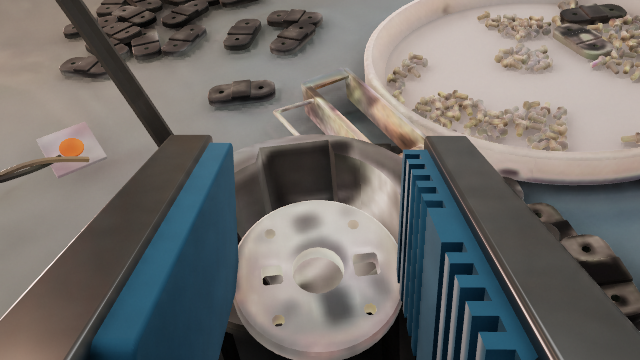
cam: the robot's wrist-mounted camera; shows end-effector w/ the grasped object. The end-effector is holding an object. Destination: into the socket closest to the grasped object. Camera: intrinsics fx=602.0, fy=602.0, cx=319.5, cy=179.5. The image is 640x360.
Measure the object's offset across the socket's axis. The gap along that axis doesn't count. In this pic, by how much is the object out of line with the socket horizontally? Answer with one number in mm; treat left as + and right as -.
-1.7 mm

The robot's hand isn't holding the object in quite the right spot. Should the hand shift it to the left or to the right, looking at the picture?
It should shift it to the left.
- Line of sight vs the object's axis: 29°
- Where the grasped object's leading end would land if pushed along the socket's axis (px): (321, 301)
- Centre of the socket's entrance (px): (298, 215)

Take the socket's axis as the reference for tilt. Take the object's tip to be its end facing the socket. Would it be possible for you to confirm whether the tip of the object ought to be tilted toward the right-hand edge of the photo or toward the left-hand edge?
It ought to be tilted toward the right-hand edge.

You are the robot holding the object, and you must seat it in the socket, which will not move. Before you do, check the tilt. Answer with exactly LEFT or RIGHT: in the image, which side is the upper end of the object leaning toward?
RIGHT
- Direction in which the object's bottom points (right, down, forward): [0.00, 0.62, 0.79]

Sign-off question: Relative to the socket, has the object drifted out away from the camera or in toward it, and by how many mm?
In toward the camera, 20.1 mm

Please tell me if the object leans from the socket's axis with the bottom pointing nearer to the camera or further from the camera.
Further
